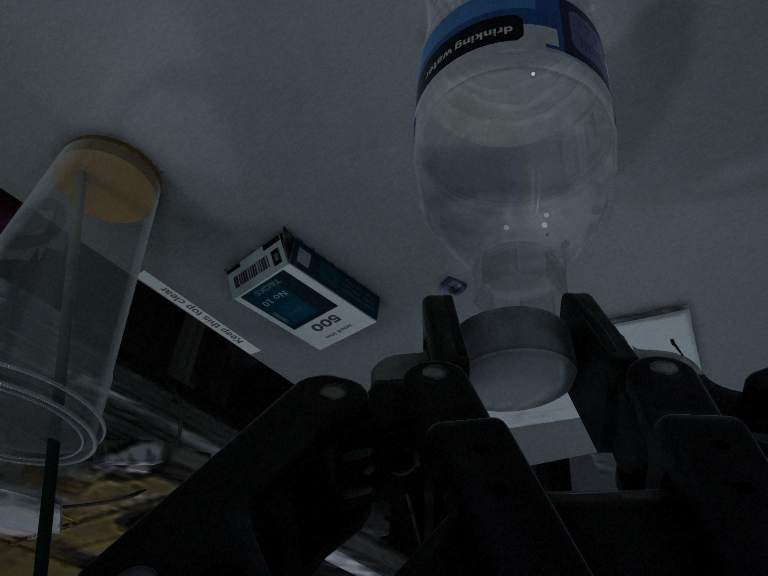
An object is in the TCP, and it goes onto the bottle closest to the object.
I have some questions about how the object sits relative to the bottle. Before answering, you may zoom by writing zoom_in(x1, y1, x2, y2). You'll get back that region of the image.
zoom_in(380, 160, 610, 390)
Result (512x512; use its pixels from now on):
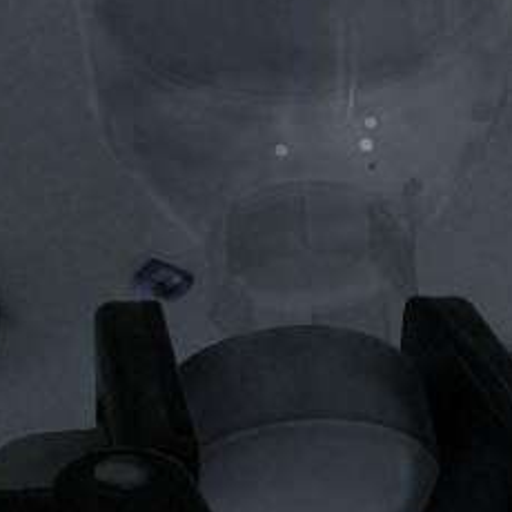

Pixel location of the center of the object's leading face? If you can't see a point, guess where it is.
(284, 401)

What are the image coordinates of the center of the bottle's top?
(311, 308)

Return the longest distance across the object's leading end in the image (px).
276

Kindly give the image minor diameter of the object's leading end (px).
149

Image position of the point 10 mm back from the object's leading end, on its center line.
(296, 481)

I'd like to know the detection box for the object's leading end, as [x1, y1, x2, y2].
[148, 319, 423, 471]

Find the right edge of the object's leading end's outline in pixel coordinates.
(422, 386)

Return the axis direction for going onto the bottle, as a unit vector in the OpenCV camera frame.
[0.08, -0.79, 0.61]

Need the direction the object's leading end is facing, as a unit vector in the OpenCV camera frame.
[-0.02, -0.79, 0.61]

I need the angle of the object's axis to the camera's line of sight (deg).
57

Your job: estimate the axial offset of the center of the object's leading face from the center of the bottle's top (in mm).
15.6

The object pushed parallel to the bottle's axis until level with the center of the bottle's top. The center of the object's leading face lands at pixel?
(280, 287)

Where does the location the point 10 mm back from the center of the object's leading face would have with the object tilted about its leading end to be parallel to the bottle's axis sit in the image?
(286, 480)

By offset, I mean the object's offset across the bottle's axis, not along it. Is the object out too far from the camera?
No
